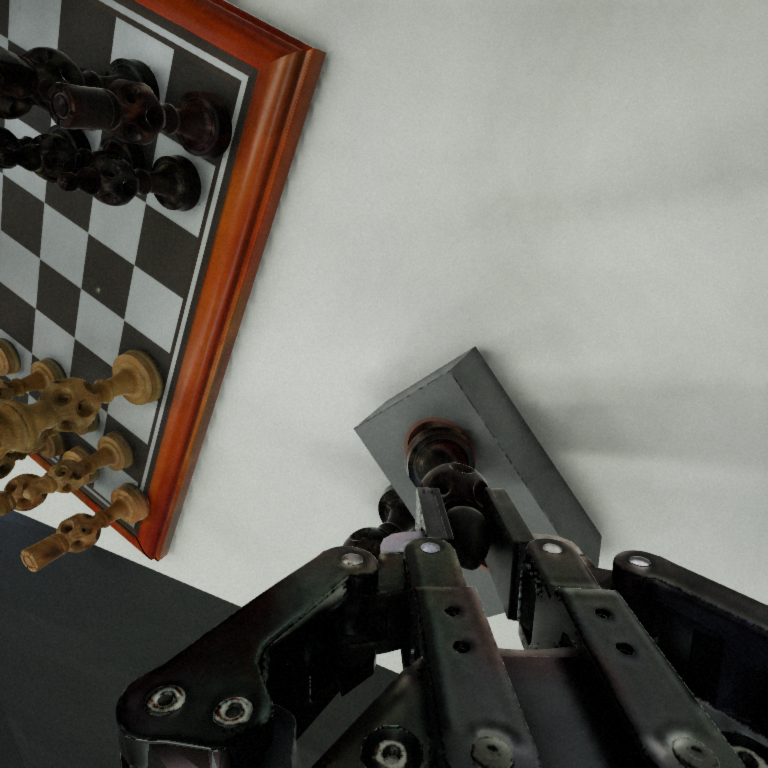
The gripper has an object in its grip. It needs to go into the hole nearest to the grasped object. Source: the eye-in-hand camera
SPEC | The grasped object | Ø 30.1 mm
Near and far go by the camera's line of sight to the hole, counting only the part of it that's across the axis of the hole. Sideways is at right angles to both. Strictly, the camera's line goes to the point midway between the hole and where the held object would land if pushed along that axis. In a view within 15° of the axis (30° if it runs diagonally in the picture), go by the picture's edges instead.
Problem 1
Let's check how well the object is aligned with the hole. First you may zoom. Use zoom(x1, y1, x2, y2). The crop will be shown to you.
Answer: zoom(270, 340, 600, 670)
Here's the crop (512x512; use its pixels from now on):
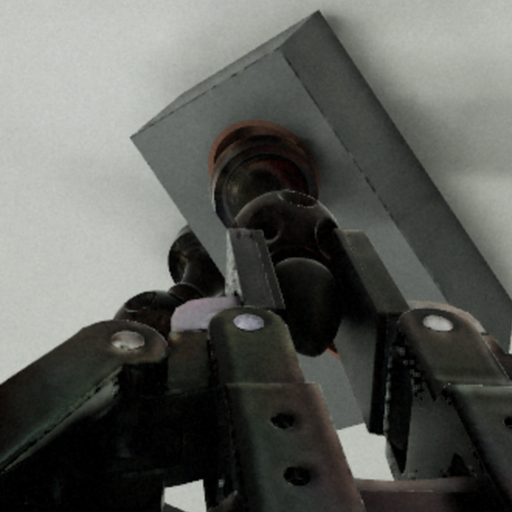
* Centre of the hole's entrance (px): [262, 174]
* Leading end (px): [262, 185]
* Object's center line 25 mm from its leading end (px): [274, 216]
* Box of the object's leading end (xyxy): [209, 133, 314, 235]
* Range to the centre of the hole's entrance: 23.7 cm
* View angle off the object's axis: 19 degrees
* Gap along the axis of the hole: 6.9 mm
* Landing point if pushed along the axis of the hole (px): [270, 174]
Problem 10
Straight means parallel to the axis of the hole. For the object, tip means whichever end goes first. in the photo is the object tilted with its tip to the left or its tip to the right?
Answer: left
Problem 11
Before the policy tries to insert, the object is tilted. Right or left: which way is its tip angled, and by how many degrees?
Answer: Left, 16 degrees
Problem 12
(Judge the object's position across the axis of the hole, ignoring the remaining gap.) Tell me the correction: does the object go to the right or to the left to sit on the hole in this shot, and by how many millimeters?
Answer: To the left, 1.7 millimeters
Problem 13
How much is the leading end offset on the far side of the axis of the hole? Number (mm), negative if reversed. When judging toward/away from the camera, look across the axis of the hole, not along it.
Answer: -1.6
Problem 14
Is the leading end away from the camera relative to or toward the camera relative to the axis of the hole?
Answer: Toward
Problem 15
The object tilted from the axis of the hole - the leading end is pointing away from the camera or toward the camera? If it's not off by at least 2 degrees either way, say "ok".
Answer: Away
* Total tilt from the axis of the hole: 28 degrees
